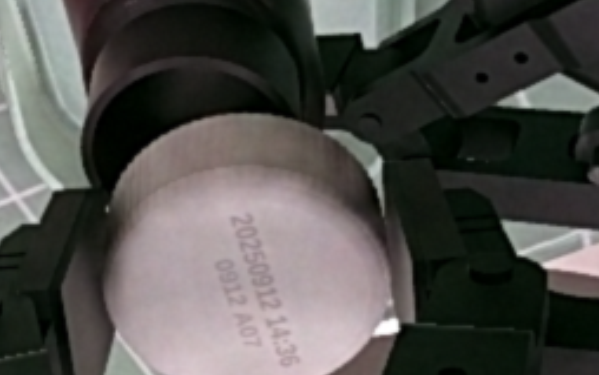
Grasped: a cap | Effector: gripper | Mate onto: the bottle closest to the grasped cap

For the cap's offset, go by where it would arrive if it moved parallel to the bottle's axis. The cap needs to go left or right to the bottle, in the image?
Left
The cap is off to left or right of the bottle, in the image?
Right
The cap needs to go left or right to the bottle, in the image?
Left
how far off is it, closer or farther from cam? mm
farther, 5.9 mm
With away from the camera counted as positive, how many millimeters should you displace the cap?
-5.9 mm
